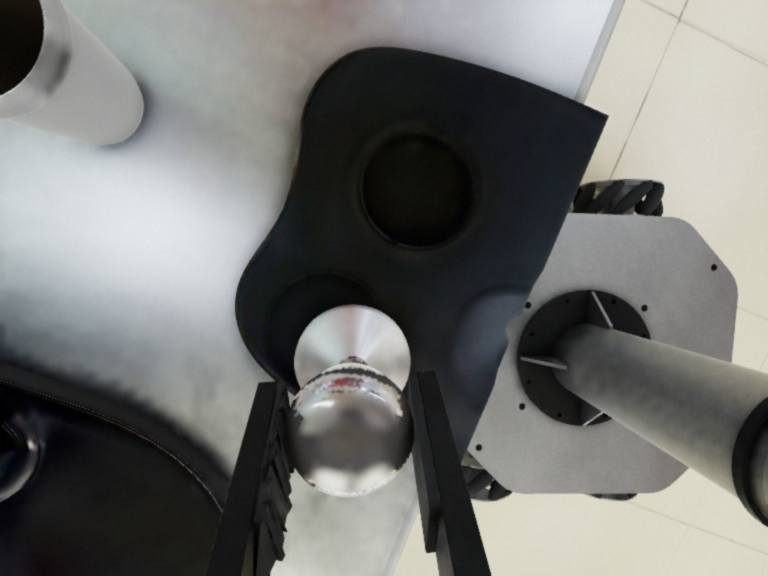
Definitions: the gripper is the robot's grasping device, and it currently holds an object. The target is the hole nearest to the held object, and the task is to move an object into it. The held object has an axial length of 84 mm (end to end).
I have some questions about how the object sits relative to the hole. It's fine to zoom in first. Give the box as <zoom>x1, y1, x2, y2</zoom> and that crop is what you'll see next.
<zoom>220, 200, 570, 550</zoom>
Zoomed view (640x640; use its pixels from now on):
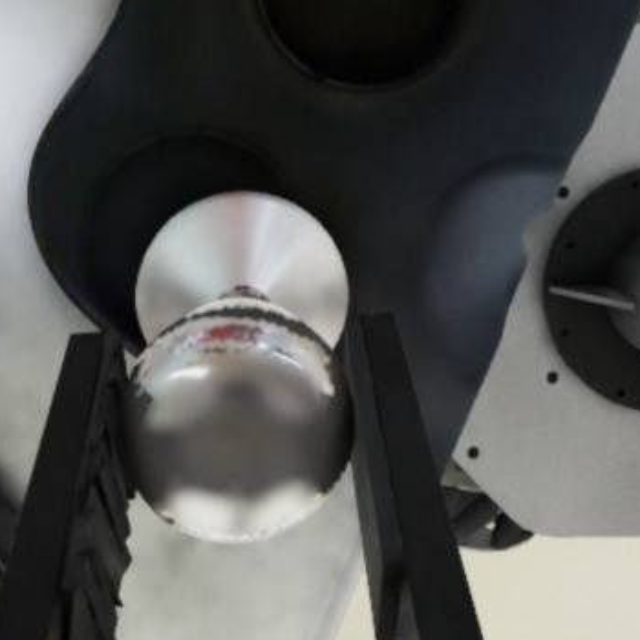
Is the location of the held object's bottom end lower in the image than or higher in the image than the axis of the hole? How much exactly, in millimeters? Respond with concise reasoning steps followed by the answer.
Leading end at (243,292), hole at (195,243)
Gap along the axis ≈ 11.2 mm
Pushed straight in, it lands at (243,283)
Its miss has a component of 40.3 px down in the image
Scale that way ≈ 3.36 px/mm
Offset = 40.3 / 3.36 = 12.0 mm
So: Lower, 12.0 mm
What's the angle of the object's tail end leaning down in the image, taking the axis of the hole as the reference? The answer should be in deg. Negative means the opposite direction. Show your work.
Leading end at (243,292)
50 mm back along its center line: (240,367)
If it were straight, that would be at (239,351)
The difference has a component of 15.9 px down in the image
At about 4.57 px/mm, that's 15.9 / 4.57 = 3.5 mm
Its tail end leans asin(3.5 / 50) = 4° that way, so its leading end points up in the image
So: +4
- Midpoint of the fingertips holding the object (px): (238,375)
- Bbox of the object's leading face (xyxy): [139, 191, 345, 389]
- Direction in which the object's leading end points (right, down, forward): [-0.06, -0.15, 0.99]
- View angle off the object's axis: 18 degrees
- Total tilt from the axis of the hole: 4 degrees
